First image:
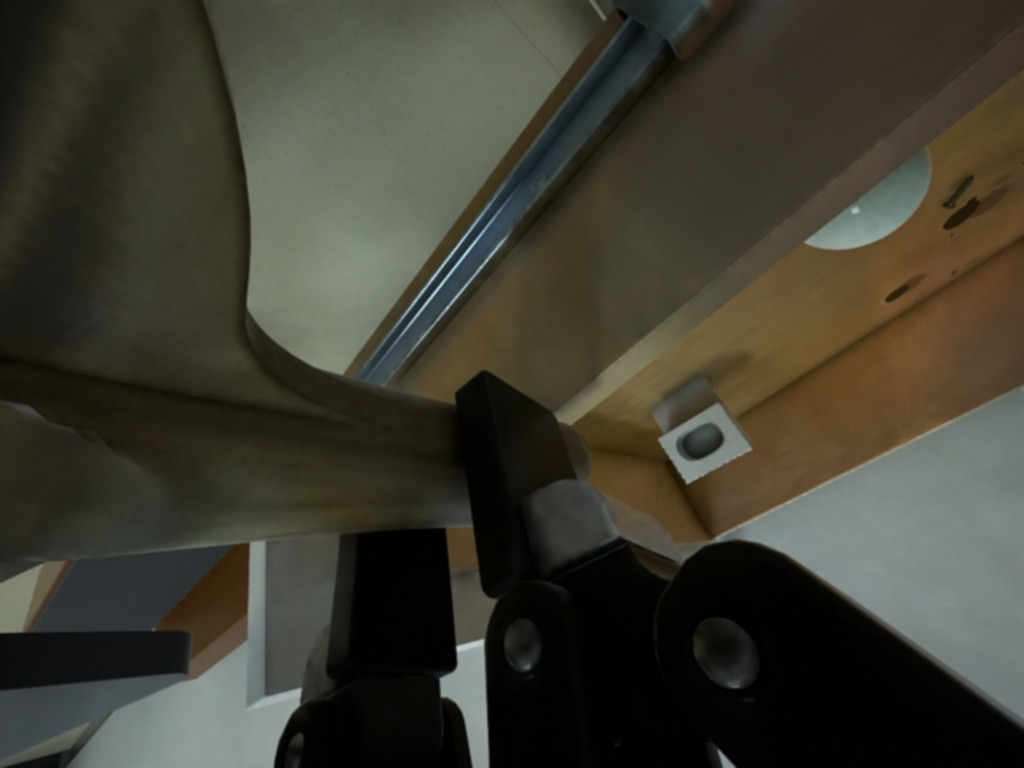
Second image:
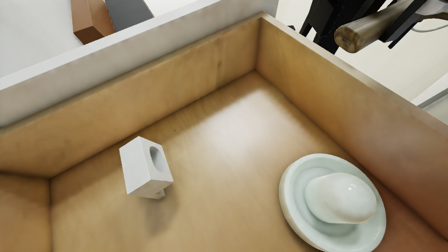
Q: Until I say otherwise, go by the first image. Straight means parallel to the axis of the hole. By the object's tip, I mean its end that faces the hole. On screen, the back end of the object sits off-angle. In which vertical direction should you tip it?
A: Down
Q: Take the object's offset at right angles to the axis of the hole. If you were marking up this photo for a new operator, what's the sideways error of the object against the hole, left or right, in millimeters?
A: Right, 3 mm
